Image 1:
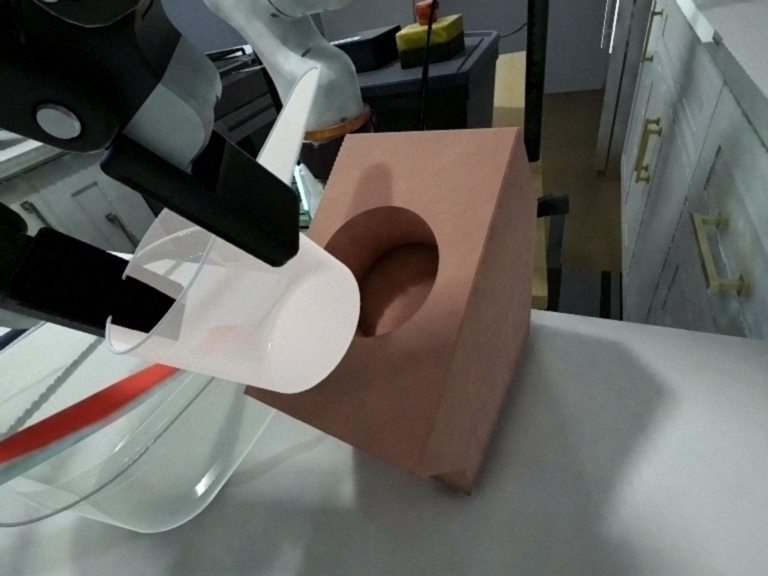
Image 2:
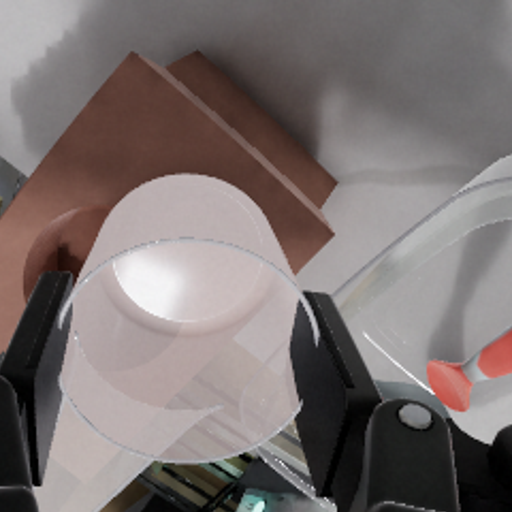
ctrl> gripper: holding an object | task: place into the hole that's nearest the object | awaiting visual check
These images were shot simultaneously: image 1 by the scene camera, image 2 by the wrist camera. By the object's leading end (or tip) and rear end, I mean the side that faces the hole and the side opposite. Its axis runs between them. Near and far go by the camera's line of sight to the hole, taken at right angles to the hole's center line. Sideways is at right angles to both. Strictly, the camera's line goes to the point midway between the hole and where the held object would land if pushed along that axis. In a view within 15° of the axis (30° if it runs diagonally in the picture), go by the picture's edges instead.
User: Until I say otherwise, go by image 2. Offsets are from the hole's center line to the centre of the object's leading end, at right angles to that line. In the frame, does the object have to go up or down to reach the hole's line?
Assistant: It has to go down in the frame.
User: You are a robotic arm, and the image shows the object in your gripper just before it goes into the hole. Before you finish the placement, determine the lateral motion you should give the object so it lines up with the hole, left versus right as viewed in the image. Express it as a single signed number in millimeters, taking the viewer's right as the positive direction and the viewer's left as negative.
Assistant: -24 mm
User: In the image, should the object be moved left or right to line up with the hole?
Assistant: Left
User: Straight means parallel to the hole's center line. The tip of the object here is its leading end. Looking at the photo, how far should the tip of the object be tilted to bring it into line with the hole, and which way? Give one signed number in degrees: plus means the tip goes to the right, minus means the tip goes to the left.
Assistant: 7°
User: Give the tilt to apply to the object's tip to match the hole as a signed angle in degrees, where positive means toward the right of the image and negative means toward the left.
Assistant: +7°
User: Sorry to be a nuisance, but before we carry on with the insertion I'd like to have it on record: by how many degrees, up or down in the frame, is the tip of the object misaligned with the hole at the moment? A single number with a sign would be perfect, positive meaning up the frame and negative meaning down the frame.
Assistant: +11°
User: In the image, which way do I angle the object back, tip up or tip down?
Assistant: Tip down
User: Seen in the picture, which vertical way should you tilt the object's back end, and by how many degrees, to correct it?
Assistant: Up, 11°
